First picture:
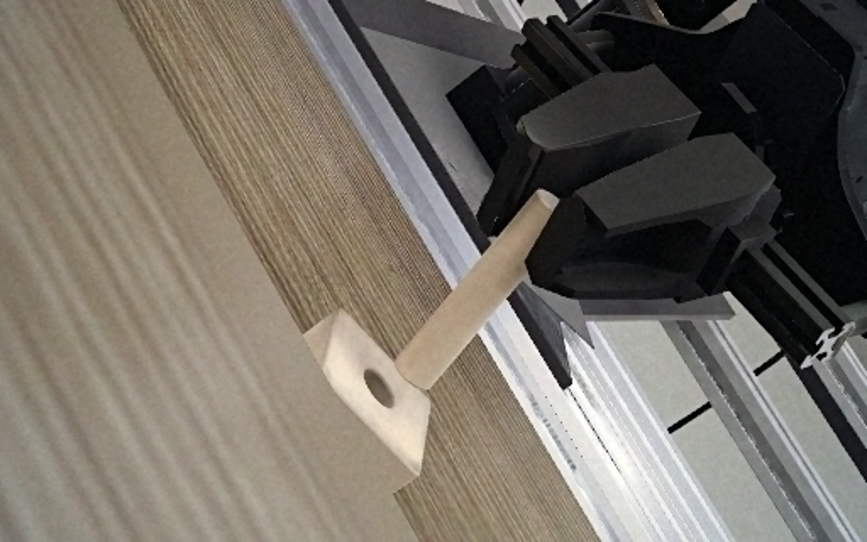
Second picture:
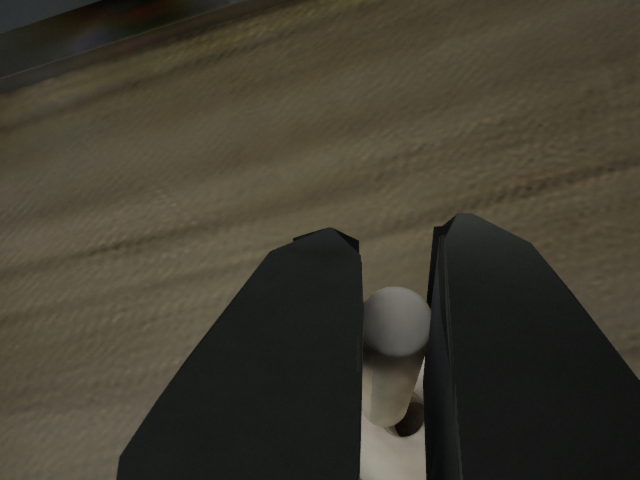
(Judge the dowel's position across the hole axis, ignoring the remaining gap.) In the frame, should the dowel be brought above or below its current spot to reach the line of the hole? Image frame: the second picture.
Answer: Below
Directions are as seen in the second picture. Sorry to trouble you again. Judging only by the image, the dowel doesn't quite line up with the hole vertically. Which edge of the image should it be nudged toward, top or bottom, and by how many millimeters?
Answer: Bottom, 1 mm
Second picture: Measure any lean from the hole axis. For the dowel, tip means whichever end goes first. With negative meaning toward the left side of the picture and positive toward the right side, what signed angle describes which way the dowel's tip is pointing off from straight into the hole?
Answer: -13°
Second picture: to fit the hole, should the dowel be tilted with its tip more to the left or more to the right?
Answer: right
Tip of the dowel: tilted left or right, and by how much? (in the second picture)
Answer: Left by 13°
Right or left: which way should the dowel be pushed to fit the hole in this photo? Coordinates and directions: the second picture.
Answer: It should be pushed to the right.
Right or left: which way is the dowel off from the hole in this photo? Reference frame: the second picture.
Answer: It's off to the left.
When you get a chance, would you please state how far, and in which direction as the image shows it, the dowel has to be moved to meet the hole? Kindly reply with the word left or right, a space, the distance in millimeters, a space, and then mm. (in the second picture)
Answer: right 2 mm
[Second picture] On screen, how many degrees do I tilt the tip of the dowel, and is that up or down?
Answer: 4°, up
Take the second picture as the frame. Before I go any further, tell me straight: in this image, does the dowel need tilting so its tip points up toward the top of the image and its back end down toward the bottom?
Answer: Yes
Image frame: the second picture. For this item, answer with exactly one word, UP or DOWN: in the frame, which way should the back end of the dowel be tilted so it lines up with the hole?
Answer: DOWN
